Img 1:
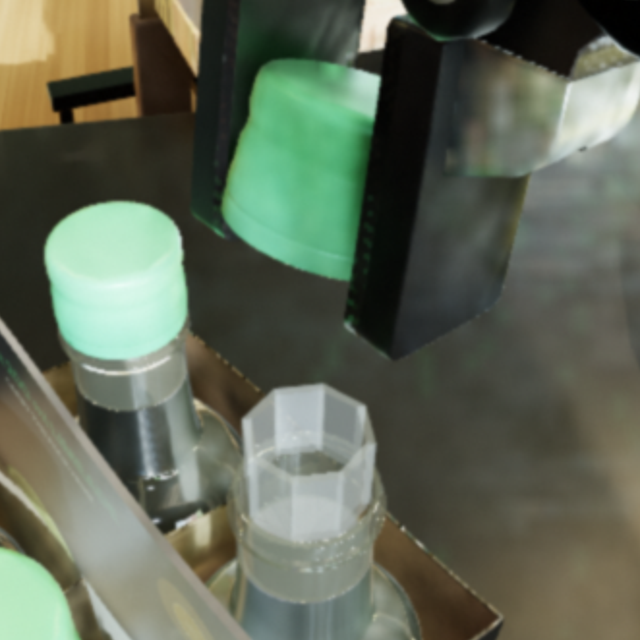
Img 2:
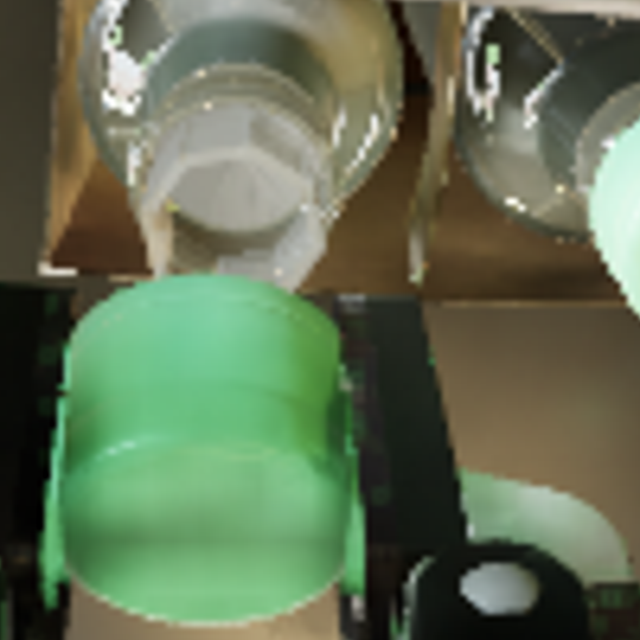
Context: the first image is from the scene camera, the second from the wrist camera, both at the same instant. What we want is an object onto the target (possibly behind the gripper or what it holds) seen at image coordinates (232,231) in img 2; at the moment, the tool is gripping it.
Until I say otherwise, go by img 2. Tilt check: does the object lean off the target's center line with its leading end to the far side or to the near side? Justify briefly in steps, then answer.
Leading end at [207, 375]
10 mm back along its center line: [205, 462]
If it were straight, that would be at [204, 426]
The difference has a component of 39.6 px to the far side
At about 10.68 px/mm, that's 39.6 / 10.68 = 3.7 mm
Its rear end leans asin(3.7 / 10) = 22° that way, so its leading end points to the near side
=> Near side
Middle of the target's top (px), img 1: [308, 431]
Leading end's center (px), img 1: [320, 233]
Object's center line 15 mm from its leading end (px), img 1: [355, 120]
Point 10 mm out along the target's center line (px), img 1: [309, 386]
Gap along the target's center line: 38.4 mm
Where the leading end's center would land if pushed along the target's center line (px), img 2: [219, 230]
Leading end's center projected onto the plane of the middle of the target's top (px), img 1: [314, 437]
